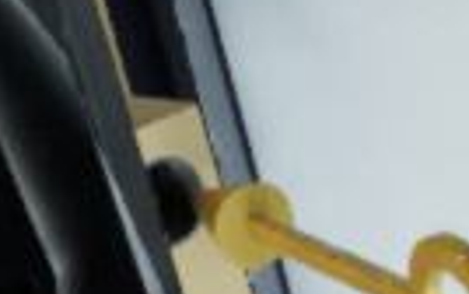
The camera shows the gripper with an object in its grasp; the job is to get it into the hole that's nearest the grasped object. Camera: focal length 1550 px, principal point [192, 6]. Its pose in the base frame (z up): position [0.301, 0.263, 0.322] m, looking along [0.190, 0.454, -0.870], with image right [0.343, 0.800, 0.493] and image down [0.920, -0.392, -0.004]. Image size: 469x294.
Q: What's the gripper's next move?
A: Tilt the object's rear end 5° up in the image and 8° away from the camera, pivoting on its leading end. Shift the object 2.6 mm down in the image and 4.5 mm towards the camera. Then push it straight in.

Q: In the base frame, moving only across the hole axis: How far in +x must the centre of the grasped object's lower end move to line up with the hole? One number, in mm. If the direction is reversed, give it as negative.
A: -0.6

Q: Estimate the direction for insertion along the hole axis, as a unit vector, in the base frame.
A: [0.00, 0.00, -1.00]
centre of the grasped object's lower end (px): [192, 195]
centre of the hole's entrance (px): [166, 203]
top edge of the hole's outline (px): [175, 162]
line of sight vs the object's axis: 23°
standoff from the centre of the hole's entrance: 2.4 mm
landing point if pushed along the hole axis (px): [186, 194]
